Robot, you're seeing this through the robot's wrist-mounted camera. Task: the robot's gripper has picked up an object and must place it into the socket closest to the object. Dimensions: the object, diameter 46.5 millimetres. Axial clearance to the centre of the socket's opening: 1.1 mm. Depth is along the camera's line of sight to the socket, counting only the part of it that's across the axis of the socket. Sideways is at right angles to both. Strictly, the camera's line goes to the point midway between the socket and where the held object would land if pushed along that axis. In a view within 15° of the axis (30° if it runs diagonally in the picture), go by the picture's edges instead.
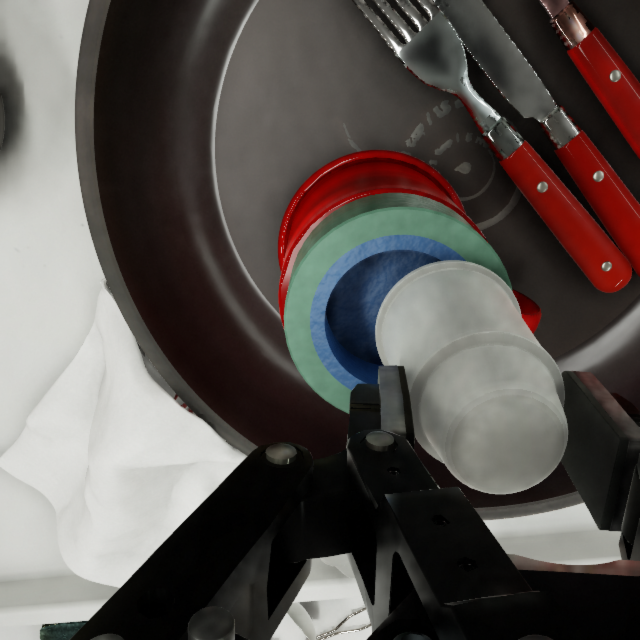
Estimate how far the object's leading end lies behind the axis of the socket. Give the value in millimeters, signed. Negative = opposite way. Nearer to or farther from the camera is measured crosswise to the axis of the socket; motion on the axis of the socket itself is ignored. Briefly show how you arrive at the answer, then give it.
Leading end at (447, 329), socket at (398, 322)
Gap along the axis ≈ 1.1 mm
Pushed straight in, it lands at (446, 328)
Its miss has a component of 22.8 px away from the viewer
Scale that way ≈ 2.87 px/mm
Offset = 22.8 / 2.87 = 7.9 mm
So: 7.9
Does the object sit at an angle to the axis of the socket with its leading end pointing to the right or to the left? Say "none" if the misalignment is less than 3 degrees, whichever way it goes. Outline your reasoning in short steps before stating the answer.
Leading end at (447, 329)
50 mm back along its center line: (484, 402)
If it were straight, that would be at (482, 402)
The difference has a component of 2.7 px to the right
At about 4.12 px/mm, that's 2.7 / 4.12 = 0.7 mm
Its back end leans asin(0.7 / 50) = 1° that way, so its leading end points to the left
So: none
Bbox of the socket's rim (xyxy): [324, 249, 473, 389]
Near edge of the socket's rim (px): (372, 255)
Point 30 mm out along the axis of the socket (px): (409, 359)
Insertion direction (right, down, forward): [0.02, -0.35, 0.94]
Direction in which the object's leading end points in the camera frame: [0.00, -0.35, 0.94]
